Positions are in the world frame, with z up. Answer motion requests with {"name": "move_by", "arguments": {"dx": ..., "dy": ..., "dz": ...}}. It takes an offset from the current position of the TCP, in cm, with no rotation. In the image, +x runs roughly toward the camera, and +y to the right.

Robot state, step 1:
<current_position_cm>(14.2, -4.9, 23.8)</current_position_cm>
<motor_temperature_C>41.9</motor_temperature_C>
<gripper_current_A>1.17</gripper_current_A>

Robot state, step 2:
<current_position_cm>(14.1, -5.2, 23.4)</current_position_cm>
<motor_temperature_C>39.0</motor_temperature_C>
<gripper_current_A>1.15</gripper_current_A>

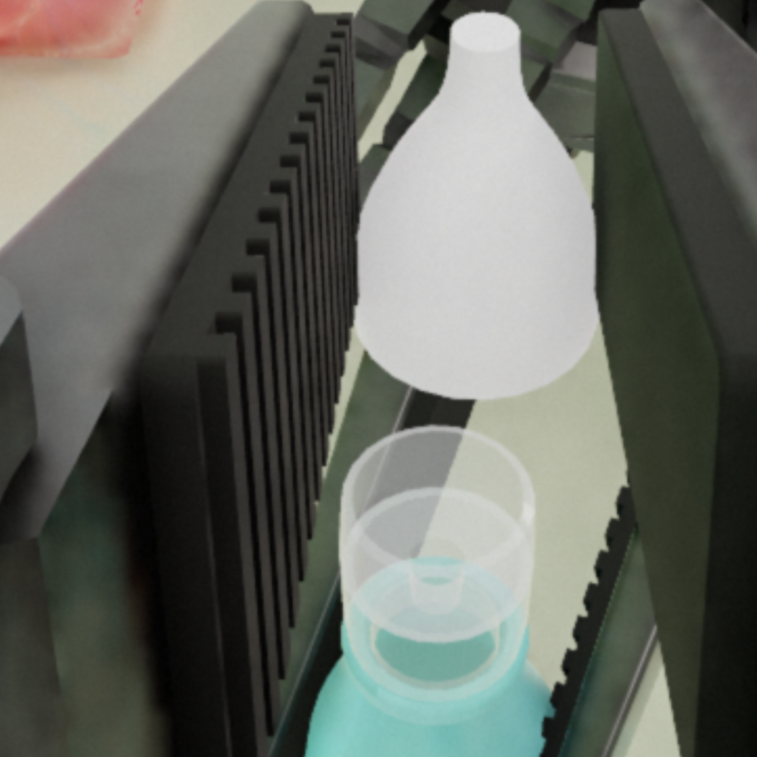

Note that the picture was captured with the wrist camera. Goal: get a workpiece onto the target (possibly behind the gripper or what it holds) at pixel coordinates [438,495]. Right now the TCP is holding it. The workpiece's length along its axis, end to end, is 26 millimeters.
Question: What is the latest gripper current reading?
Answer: 1.15 A
